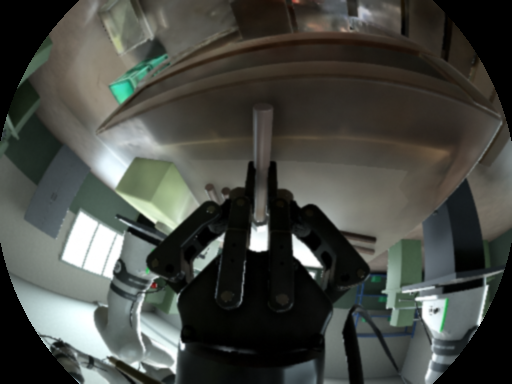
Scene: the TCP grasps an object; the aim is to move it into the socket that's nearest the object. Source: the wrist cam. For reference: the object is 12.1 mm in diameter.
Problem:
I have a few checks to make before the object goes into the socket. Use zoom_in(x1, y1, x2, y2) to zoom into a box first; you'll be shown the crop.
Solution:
zoom_in(200, 170, 300, 270)
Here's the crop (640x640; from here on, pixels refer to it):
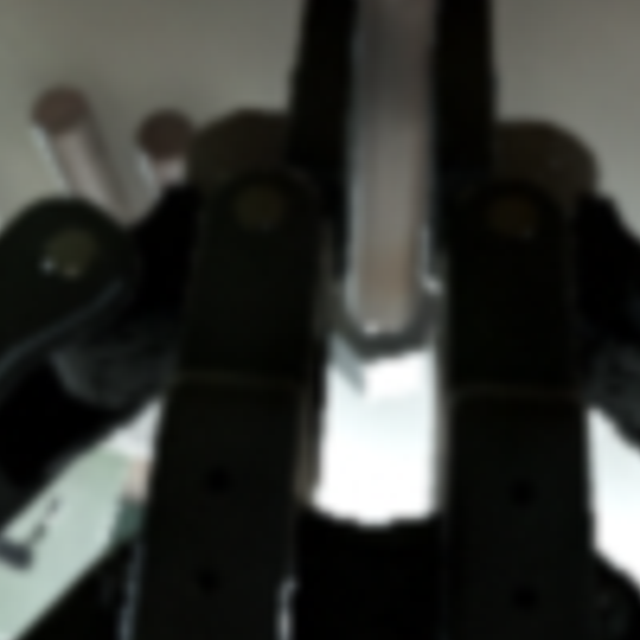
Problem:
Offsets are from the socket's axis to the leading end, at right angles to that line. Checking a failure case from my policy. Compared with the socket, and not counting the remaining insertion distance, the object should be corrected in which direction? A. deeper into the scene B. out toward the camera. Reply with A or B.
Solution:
A
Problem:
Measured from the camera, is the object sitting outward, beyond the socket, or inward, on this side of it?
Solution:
Inward
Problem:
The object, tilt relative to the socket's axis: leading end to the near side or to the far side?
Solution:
near side
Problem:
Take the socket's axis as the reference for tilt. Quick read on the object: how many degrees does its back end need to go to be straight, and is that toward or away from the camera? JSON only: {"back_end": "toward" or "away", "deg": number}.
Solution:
{"back_end": "toward", "deg": 10}
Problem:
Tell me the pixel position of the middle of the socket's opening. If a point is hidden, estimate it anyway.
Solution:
(382, 309)
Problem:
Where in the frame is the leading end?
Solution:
(383, 305)
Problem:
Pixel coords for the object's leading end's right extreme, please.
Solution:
(419, 305)
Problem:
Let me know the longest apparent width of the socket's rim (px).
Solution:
70
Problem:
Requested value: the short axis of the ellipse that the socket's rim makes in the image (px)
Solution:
64
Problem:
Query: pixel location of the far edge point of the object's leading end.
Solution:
(383, 275)
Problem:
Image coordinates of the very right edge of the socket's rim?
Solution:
(417, 309)
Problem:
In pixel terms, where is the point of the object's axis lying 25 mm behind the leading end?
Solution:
(386, 220)
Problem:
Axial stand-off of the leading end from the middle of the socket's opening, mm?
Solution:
Hard to tell from this far: roughly 0 to 22 mm. A closer look would settle it.
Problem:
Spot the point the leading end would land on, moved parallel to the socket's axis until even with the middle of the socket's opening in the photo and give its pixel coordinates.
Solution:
(383, 328)
